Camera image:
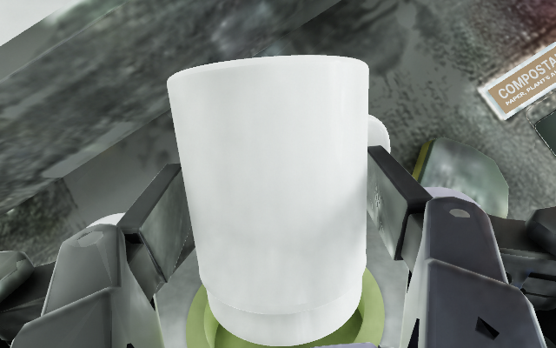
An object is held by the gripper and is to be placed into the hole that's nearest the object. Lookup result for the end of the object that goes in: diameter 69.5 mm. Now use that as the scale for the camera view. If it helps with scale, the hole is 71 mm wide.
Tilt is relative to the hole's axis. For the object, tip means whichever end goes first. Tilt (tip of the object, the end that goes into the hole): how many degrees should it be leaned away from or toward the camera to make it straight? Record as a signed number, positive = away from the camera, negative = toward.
5°

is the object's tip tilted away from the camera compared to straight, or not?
no

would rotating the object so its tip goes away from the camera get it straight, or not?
yes

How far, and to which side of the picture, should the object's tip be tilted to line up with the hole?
4° to the right

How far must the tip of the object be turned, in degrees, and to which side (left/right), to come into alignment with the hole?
4 degrees, right

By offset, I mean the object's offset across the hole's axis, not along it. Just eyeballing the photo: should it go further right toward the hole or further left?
It should go further left.

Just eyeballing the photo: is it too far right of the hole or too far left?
It's too far right.

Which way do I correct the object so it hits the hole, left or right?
left
